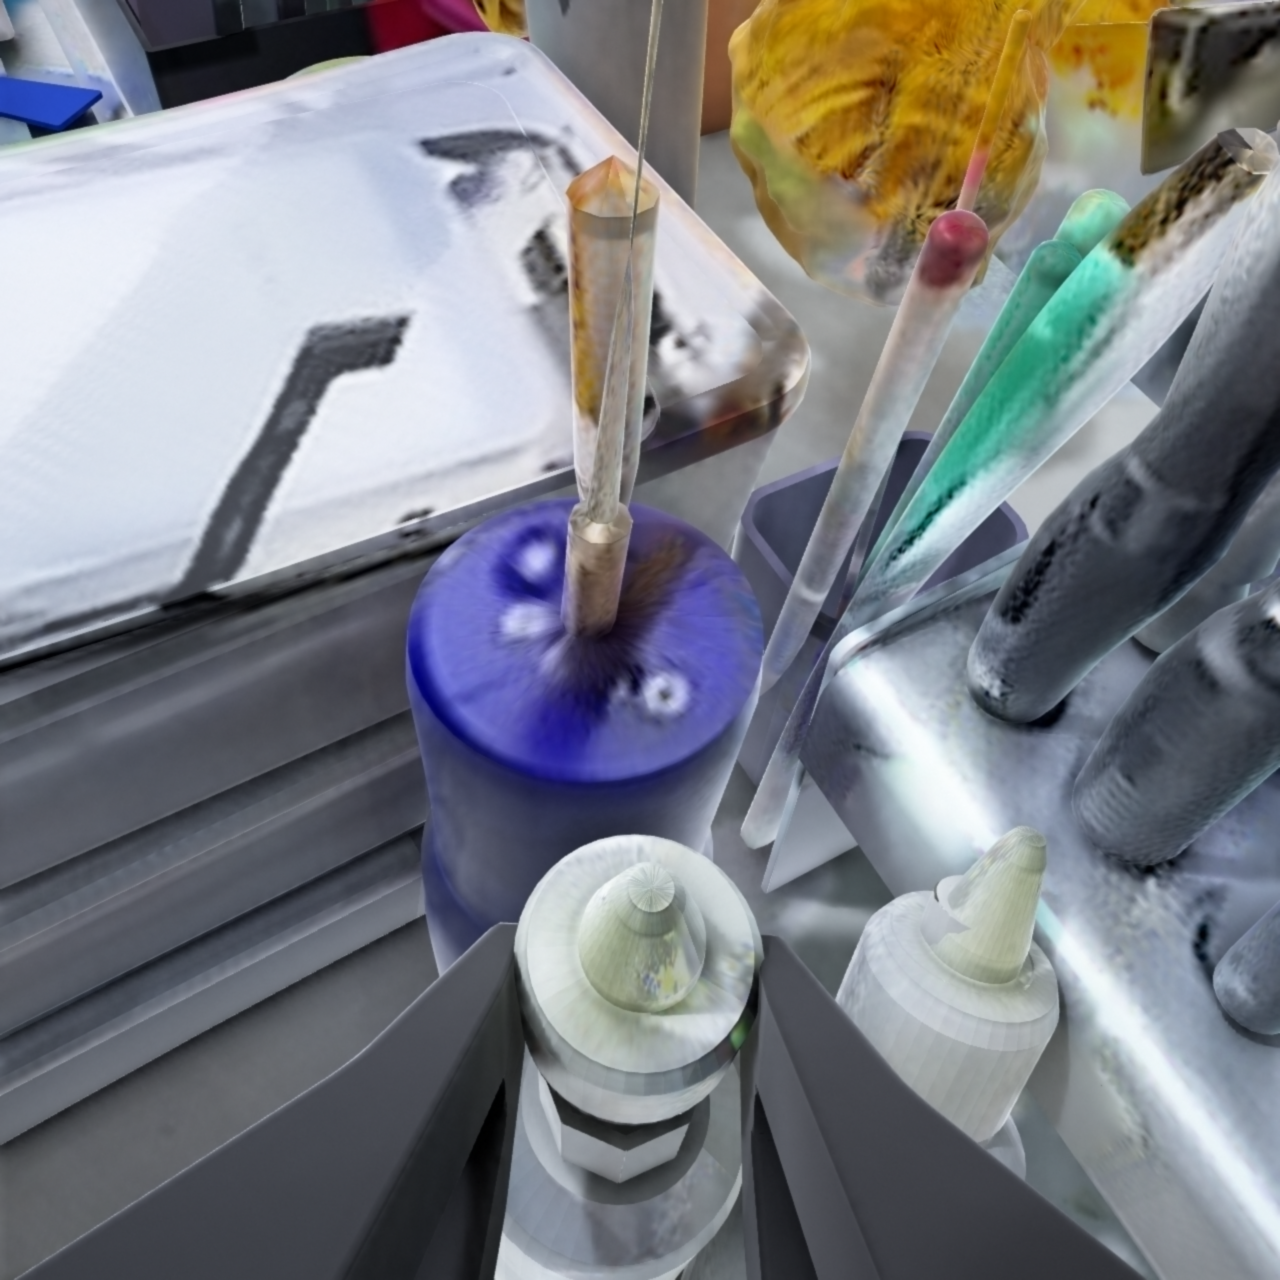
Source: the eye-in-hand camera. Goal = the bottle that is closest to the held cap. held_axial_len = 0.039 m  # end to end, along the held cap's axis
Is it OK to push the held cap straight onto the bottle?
Not yet. Tilt the held cap's back end 4° farther from the camera, pivoting on its lower end. Shift the held cap 3.7 mm closer to the camera. Then push it straight on.

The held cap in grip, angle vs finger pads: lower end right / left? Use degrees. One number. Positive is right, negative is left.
-1
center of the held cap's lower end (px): (629, 1008)
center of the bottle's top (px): (624, 1057)
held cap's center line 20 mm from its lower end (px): (634, 953)
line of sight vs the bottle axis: 15°
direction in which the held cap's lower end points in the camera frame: [-0.03, 0.51, 0.86]
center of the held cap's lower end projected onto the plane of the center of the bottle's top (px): (627, 1021)
